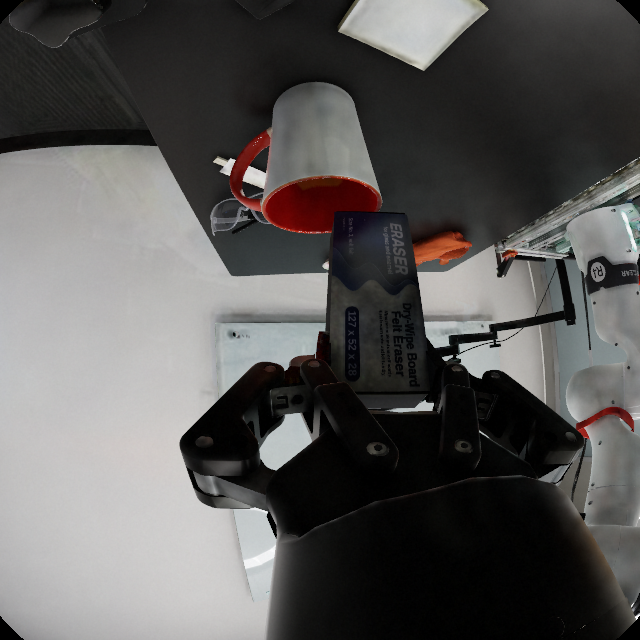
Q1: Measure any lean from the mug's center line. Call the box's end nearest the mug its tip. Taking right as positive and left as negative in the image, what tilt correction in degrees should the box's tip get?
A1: -2°
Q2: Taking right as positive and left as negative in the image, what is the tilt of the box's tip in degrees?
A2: 2°
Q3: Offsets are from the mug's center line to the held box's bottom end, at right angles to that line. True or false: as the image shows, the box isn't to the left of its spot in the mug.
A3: True
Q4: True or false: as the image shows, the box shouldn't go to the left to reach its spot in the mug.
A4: False
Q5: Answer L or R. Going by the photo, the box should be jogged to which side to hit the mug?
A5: L
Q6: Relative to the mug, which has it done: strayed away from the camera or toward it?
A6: away
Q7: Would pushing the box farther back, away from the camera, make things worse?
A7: Yes
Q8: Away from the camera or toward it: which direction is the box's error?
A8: Away from the camera.
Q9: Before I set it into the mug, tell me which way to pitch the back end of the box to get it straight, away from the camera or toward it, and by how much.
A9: Away from the camera by 24°
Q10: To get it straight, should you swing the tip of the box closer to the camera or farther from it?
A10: closer
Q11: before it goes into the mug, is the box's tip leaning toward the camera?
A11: no
